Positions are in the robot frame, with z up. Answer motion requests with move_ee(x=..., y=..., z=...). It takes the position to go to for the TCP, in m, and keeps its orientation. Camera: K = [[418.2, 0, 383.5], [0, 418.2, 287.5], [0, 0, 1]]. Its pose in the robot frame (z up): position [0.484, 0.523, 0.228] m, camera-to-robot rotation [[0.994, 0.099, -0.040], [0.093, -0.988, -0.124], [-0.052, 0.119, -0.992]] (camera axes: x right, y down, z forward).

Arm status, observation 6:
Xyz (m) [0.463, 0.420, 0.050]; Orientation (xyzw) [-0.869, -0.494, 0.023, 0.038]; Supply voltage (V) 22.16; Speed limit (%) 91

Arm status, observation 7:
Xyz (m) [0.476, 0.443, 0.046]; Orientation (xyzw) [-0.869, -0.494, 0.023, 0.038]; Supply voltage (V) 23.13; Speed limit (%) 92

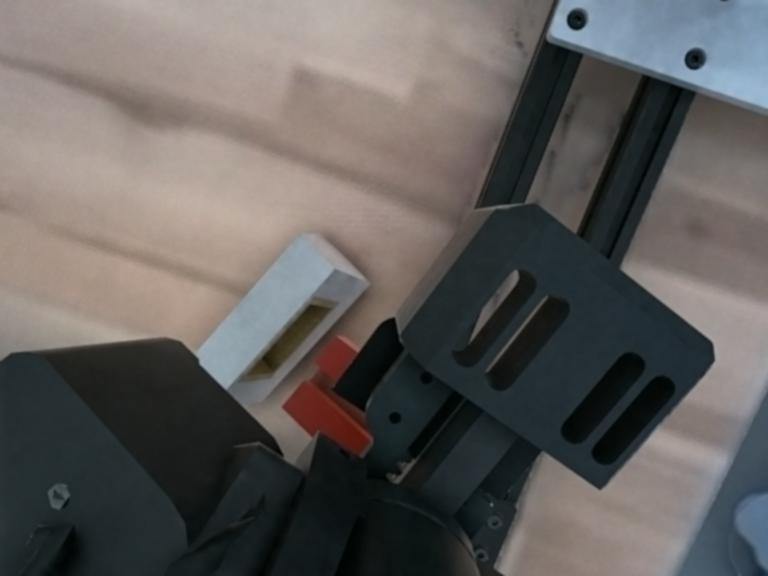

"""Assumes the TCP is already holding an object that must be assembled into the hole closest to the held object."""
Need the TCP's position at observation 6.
[0.463, 0.420, 0.050]
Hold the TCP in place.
move_ee(x=0.476, y=0.443, z=0.046)
